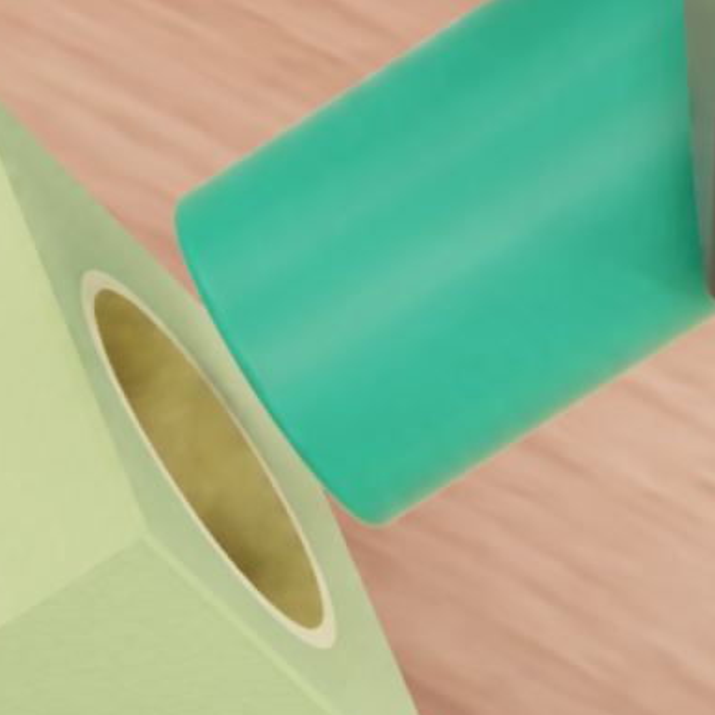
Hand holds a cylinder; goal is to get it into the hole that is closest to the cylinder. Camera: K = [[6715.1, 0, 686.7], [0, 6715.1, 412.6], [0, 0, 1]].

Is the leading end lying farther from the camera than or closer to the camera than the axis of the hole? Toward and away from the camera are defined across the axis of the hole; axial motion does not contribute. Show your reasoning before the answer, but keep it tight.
Leading end at (274, 366), hole at (209, 458)
Gap along the axis ≈ 7.7 mm
Pushed straight in, it lands at (191, 420)
Its miss has a component of 5.5 px farther from the camera
Scale that way ≈ 2.68 px/mm
Offset = 5.5 / 2.68 = 2.1 mm
So: farther
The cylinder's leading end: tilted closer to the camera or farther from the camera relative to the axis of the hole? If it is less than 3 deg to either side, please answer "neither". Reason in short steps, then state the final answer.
If it were straight, the cylinder would be seen about 79° from end-on
It's seen about 80° from end-on
Its rear end leans 80 - 79 = 1° farther from the camera, so its leading end points closer to the camera
So: neither
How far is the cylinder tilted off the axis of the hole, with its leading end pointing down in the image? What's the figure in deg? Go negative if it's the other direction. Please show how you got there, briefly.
Leading end at (274, 366)
30 mm back along its center line: (604, 162)
If it were straight, that would be at (600, 157)
The difference has a component of 6.2 px down in the image
At about 13.13 px/mm, that's 6.2 / 13.13 = 0.5 mm
Its rear end leans asin(0.5 / 30) = 1° that way, so its leading end points up in the image
So: -1
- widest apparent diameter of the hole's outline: 402 px
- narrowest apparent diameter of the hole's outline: 83 px
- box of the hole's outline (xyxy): [94, 290, 323, 628]
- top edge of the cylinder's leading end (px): (171, 201)
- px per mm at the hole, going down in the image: 13.0
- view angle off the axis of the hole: 78 deg
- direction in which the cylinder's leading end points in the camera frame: [-0.85, 0.52, 0.12]
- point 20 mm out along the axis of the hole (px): (426, 319)
